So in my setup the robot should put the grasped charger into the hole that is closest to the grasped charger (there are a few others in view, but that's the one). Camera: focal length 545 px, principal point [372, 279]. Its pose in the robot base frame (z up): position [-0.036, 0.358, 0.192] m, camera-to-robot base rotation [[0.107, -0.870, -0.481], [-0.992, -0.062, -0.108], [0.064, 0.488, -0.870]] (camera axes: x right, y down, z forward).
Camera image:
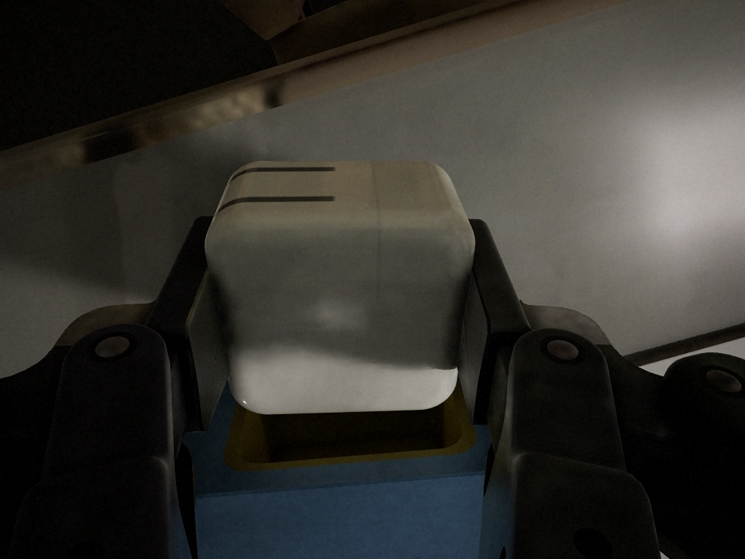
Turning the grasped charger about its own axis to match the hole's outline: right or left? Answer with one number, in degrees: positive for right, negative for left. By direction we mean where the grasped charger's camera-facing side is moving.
0

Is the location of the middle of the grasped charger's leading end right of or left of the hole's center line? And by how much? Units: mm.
0 mm

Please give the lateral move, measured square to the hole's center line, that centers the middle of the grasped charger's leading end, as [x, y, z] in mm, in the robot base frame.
[0.1, -0.4, 0.1]

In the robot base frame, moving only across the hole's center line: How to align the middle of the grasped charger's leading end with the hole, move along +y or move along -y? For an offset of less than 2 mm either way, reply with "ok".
ok

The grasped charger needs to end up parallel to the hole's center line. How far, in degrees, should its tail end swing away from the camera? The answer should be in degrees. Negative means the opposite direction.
4

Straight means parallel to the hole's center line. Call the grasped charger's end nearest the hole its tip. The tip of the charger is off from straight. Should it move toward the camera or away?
toward

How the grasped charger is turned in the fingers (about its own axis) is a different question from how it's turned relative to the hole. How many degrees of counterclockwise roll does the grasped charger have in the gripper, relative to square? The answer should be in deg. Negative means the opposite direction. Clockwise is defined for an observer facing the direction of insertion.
1

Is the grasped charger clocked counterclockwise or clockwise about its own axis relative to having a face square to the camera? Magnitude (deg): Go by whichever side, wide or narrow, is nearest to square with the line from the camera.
0°

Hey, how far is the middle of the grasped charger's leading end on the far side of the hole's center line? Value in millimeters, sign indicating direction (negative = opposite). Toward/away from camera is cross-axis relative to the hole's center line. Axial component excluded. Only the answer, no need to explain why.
0

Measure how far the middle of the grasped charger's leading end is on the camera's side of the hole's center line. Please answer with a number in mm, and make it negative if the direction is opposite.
0

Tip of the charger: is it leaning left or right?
Left.

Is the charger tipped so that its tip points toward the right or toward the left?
Its tip points toward the left.
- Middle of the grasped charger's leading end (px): [344, 372]
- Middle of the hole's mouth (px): [349, 403]
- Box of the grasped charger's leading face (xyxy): [246, 333, 441, 420]
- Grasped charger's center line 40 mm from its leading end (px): [341, 207]
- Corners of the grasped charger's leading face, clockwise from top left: [261, 337], [424, 333], [441, 414], [246, 420]
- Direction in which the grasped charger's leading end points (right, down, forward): [-0.01, 0.83, 0.55]

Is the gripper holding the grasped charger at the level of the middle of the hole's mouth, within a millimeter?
No
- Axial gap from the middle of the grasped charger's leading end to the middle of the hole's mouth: 9 mm
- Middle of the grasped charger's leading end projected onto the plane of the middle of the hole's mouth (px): [347, 403]
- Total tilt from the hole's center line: 6°
